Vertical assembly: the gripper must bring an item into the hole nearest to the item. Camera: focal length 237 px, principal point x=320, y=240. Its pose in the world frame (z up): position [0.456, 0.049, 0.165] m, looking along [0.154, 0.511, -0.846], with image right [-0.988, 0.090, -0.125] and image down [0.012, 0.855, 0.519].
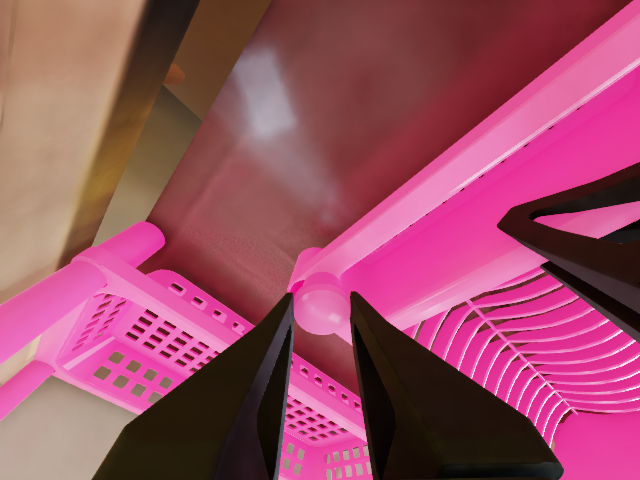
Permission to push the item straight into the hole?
No. Swing the item's tail end 5.3° left and 9.3° away from the camera, pivoting on its leading end. Move the item 7 mm left and 12 mm away from the camera. Then push it straight in.

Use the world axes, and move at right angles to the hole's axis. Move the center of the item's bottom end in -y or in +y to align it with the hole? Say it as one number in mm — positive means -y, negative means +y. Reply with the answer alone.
-10

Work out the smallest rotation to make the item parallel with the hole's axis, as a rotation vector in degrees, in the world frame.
[-8, 7, 0]

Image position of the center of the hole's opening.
x=309, y=295

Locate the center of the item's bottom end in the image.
x=322, y=288

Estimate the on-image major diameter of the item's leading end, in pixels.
40 px

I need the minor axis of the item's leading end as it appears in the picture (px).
33 px

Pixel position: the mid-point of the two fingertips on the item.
x=321, y=301

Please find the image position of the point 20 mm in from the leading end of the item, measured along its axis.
x=322, y=313

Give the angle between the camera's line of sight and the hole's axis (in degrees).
45.6°

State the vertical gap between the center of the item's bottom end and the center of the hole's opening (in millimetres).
6 mm

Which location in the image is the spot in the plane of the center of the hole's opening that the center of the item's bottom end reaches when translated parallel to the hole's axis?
x=323, y=282

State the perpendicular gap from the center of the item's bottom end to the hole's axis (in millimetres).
14 mm
